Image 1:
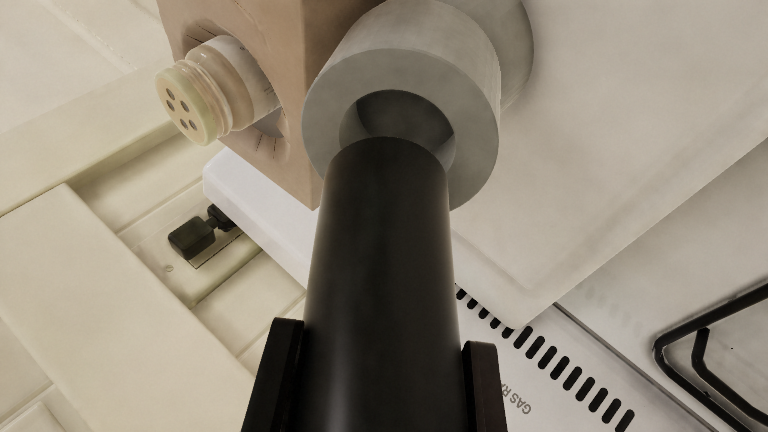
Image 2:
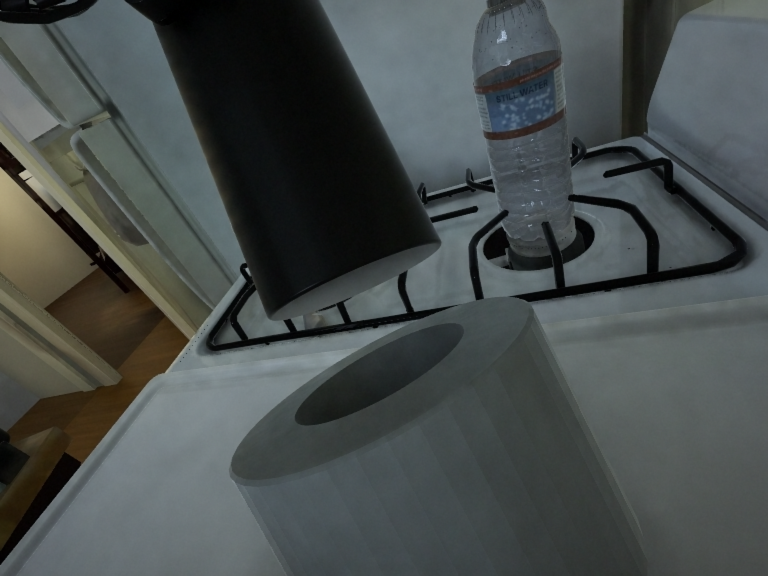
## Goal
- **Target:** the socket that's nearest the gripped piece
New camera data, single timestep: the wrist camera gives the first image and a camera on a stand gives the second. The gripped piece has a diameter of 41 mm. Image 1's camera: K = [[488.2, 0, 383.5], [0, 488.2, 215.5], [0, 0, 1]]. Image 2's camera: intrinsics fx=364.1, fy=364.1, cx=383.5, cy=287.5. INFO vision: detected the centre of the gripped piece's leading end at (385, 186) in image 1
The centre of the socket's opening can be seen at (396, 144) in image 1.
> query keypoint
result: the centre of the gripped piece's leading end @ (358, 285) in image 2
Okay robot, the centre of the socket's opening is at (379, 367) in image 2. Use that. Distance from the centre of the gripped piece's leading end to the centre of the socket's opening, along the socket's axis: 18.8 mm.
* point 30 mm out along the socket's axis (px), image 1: (379, 196)
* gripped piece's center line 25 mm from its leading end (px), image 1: (383, 240)
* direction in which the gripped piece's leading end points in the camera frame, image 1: [0.03, -0.68, 0.73]
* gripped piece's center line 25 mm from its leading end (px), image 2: (314, 187)
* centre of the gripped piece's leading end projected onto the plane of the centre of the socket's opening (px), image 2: (397, 359)
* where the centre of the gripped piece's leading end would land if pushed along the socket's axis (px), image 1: (395, 155)
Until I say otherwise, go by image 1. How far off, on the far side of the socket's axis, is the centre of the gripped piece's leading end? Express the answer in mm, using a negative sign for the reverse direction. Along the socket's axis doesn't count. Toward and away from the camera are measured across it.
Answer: 4.6
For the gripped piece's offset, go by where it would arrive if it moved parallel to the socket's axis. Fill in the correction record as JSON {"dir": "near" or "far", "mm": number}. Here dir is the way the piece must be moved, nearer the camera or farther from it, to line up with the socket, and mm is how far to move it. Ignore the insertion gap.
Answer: {"dir": "near", "mm": 4.6}
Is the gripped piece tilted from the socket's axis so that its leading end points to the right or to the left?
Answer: left
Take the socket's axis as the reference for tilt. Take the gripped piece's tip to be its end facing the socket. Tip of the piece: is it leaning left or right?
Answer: Left.
